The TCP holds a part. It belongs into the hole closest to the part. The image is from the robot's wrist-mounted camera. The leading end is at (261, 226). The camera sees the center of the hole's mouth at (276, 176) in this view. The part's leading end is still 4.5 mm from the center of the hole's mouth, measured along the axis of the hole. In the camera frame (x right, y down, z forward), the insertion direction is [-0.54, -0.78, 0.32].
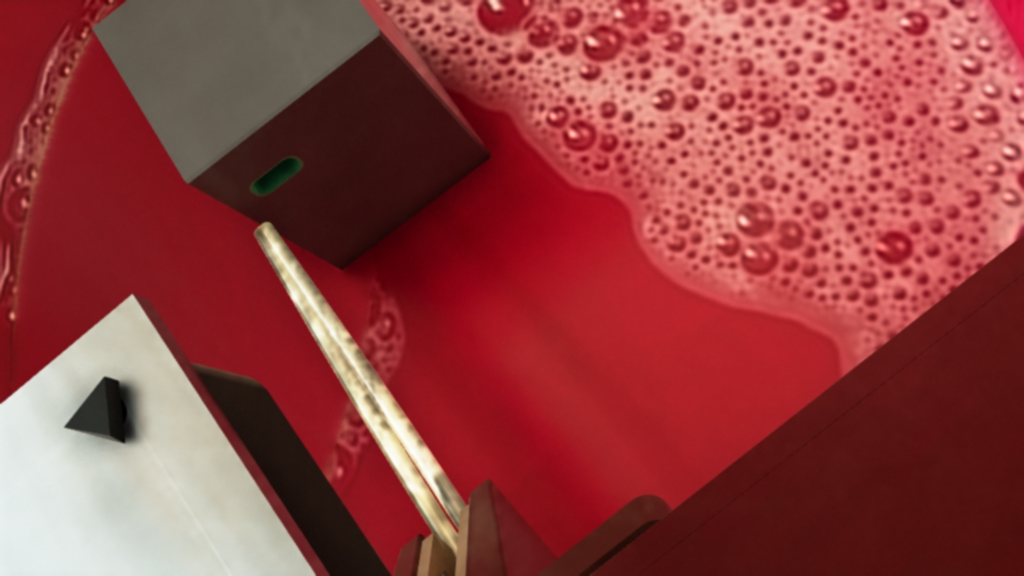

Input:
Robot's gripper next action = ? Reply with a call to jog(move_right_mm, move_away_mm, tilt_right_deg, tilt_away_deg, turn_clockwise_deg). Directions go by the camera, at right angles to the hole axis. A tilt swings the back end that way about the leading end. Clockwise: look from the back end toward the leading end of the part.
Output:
jog(6.2, -3.0, -1, 7, 0)
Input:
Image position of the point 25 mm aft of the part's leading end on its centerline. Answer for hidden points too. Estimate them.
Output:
(338, 346)
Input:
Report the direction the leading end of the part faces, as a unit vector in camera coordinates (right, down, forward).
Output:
[-0.54, -0.72, 0.43]
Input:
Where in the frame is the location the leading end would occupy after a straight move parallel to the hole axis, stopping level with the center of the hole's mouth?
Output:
(247, 205)
